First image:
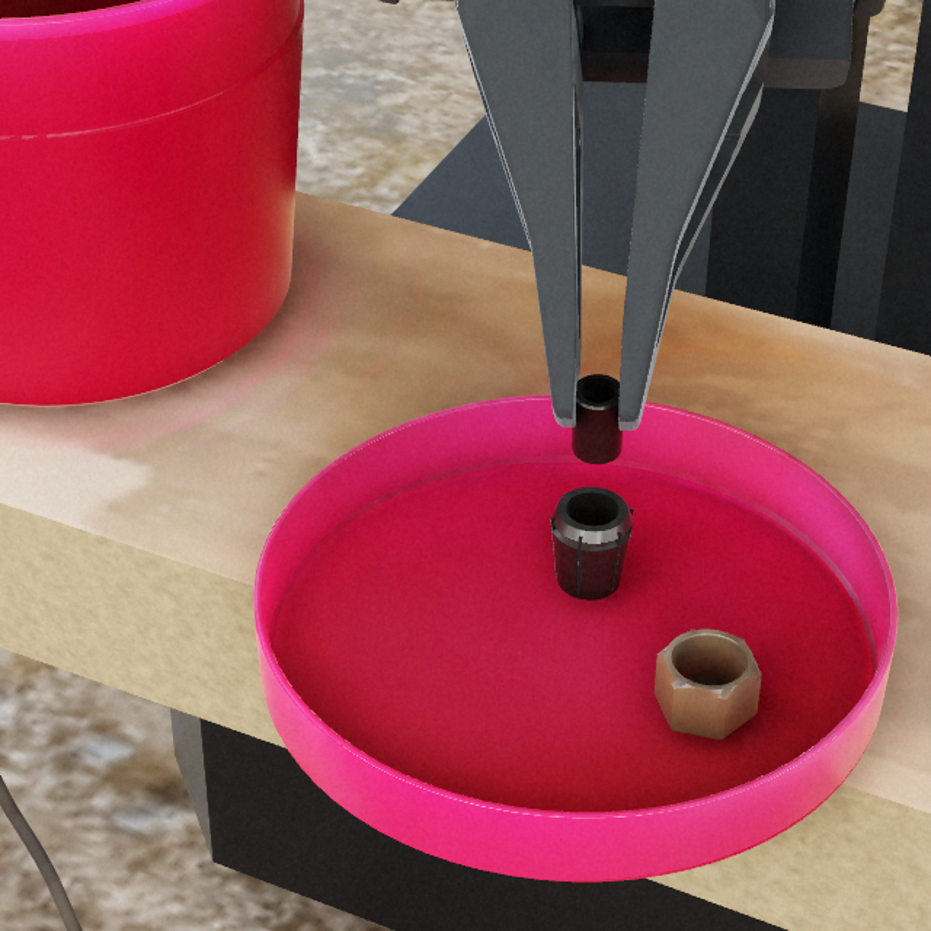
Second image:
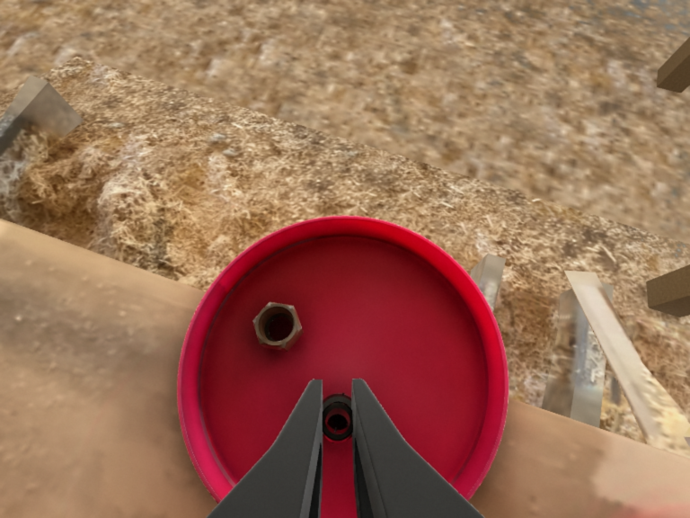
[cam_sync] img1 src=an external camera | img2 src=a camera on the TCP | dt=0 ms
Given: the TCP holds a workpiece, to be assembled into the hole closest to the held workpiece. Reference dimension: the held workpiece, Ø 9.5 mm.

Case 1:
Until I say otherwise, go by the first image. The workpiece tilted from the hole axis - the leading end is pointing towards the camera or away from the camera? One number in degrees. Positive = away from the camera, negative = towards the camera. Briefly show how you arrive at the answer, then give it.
If it were straight, the workpiece would be seen about 53° from end-on
It's seen about 45° from end-on
Its back end leans 53 - 45 = 8° towards the camera, so its leading end points away from the camera
=> +8
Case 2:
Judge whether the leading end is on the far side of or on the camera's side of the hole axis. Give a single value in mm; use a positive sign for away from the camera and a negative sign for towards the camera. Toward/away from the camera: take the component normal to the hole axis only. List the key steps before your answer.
Leading end at [597, 448], hole at [592, 509]
Gap along the axis ≈ 13.5 mm
Pushed straight in, it lands at [593, 503]
Its miss has a component of 5.6 px away from the camera
Scale that way ≈ 3.28 px/mm
Offset = 5.6 / 3.28 = 1.7 mm
=> +1.7
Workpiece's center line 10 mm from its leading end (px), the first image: [597, 410]
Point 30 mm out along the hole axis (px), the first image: [599, 382]
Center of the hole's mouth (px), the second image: [338, 417]
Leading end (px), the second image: [337, 425]
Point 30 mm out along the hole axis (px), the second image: [337, 422]
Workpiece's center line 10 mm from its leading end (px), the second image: [337, 422]
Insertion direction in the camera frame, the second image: [-0.01, 0.35, 0.94]
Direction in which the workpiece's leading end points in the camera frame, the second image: [-0.02, 0.47, 0.88]
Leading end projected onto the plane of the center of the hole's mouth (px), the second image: [337, 423]
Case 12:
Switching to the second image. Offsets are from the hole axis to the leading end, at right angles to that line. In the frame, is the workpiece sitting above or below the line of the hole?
Below
